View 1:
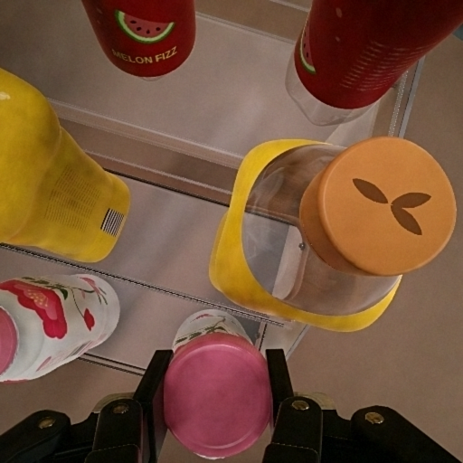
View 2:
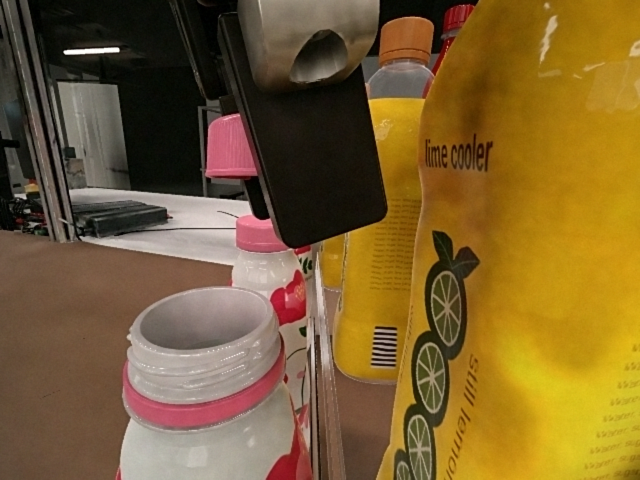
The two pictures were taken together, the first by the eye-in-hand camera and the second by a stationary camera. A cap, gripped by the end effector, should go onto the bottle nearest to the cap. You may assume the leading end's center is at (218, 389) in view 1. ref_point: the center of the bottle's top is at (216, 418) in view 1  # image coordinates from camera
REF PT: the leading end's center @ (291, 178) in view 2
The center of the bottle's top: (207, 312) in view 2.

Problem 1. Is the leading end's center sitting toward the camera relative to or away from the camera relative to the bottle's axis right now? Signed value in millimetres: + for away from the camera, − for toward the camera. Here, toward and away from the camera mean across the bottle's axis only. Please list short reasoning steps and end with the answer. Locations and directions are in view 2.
View 2: leading end at (291, 178), bottle at (207, 312)
View 1: leading end at (218, 389), bottle at (216, 418)
Let g be the gap along the axis, d the offset away from view 2's camera, and s the offset to the right in view 2
s ≈ 22.1 mm
In view 2 it looks 30.1 mm out along the axis: 0.88 g + 0.47 d - 0.07 s = 30.1
In view 1 it looks 1.6 mm across the axis (right is positive): -0.99 d + 0.16 s = 1.6
Solving: g = 34.9 mm, d = 2.0 mm
Answer: 2.0
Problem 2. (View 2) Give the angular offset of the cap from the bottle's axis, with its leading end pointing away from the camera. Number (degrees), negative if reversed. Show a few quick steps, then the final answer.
Leading end at (291, 178)
10 mm back along its center line: (291, 137)
If it were straight, that would be at (292, 137)
The difference has a component of 0.6 px away from the camera
At about 0.62 px/mm, that's 0.6 / 0.62 = 1.0 mm
Its back end leans asin(1.0 / 10) = 6° that way, so its leading end points toward the camera
Answer: -6
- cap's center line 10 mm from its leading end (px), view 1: (216, 397)
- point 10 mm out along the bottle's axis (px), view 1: (216, 426)
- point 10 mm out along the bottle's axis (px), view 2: (205, 277)
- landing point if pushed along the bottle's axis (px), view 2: (290, 303)
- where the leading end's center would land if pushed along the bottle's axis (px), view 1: (216, 367)
